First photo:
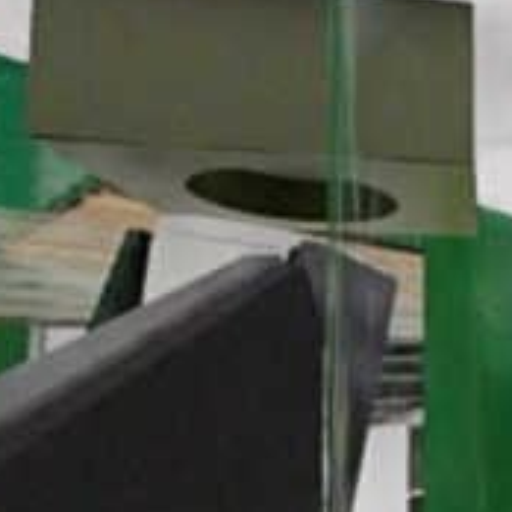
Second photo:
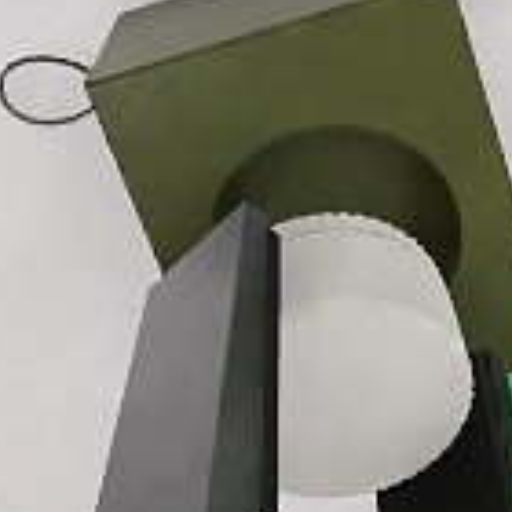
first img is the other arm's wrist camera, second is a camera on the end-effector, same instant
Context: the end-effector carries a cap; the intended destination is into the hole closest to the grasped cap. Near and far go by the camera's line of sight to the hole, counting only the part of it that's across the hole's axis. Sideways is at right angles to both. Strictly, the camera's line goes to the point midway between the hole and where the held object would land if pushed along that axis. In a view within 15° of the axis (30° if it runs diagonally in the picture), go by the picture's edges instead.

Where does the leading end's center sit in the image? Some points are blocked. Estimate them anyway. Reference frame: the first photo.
[266, 239]

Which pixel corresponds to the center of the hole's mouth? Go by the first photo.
[298, 199]

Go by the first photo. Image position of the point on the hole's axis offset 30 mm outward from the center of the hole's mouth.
[296, 330]

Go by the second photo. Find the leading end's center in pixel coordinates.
[324, 311]

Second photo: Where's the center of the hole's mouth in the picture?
[334, 239]

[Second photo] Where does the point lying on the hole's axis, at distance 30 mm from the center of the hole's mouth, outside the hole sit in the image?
[343, 365]

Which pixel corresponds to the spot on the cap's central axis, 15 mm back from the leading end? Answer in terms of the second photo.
[337, 388]

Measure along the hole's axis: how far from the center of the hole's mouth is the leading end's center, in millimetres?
10 mm

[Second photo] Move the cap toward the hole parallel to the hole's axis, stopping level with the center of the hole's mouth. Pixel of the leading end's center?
[322, 272]

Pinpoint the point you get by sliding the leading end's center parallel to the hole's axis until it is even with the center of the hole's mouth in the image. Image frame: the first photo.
[267, 192]

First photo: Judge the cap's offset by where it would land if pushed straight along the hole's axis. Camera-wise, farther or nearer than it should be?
Nearer

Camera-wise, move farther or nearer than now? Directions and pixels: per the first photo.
Farther

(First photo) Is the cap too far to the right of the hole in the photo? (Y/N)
N

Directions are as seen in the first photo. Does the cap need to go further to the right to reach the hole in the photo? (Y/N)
Y

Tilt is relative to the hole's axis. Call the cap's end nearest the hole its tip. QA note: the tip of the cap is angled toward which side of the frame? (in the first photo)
Right

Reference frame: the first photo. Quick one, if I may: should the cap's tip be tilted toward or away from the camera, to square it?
Away

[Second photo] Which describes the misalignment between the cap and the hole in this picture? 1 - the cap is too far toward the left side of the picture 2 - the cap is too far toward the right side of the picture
1

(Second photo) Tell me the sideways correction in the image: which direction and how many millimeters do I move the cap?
Right, 2 mm

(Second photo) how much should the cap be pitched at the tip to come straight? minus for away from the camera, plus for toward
-7°
